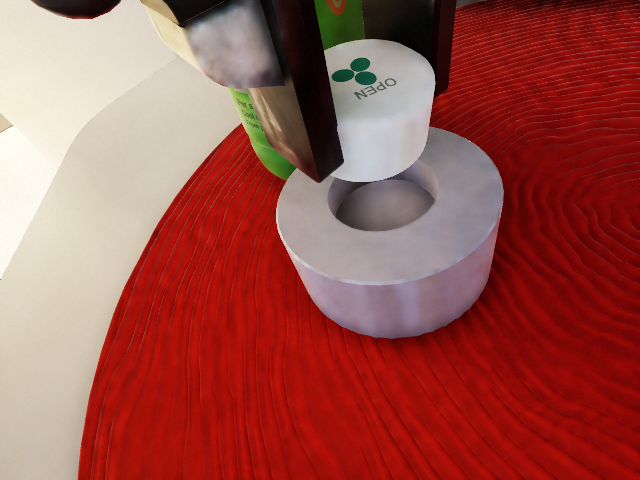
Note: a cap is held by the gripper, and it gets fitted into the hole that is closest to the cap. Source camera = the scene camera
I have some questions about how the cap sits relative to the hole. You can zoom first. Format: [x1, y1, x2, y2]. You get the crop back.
[280, 40, 540, 300]
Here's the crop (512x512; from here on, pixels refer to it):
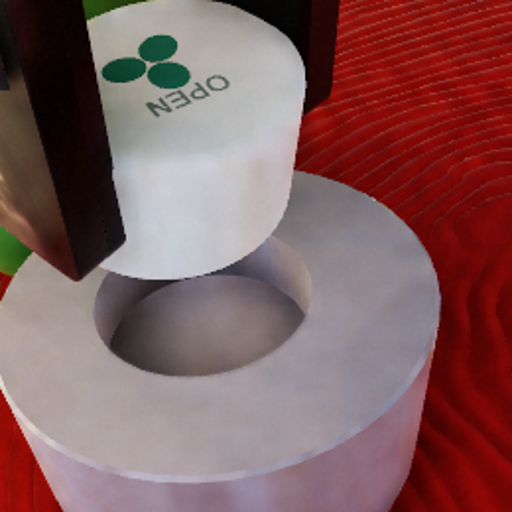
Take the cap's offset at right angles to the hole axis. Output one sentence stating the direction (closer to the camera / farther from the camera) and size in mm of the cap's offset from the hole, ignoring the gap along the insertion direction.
The cap is 1.0 mm farther from the camera.
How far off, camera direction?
1.0 mm too far from the camera.
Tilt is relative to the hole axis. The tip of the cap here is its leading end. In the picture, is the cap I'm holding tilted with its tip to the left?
Yes
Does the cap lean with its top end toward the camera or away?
toward
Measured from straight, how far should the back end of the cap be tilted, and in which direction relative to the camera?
8.6°, away from the camera
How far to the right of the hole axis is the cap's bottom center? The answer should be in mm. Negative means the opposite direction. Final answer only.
-2.0
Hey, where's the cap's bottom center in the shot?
[166, 194]
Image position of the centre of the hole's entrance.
[198, 294]
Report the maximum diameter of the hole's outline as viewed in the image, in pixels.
220 px
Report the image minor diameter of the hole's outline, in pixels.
149 px
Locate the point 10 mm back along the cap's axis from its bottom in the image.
[165, 128]
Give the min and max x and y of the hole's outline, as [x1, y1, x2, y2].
[93, 225, 311, 376]
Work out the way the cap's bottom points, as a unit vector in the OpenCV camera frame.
[0.12, 0.52, 0.85]
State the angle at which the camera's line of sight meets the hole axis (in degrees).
47.1°
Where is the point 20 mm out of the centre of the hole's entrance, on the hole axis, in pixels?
[179, 176]
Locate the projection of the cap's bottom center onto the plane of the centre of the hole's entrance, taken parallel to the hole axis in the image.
[184, 292]
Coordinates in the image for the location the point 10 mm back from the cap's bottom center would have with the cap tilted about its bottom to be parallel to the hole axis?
[154, 123]
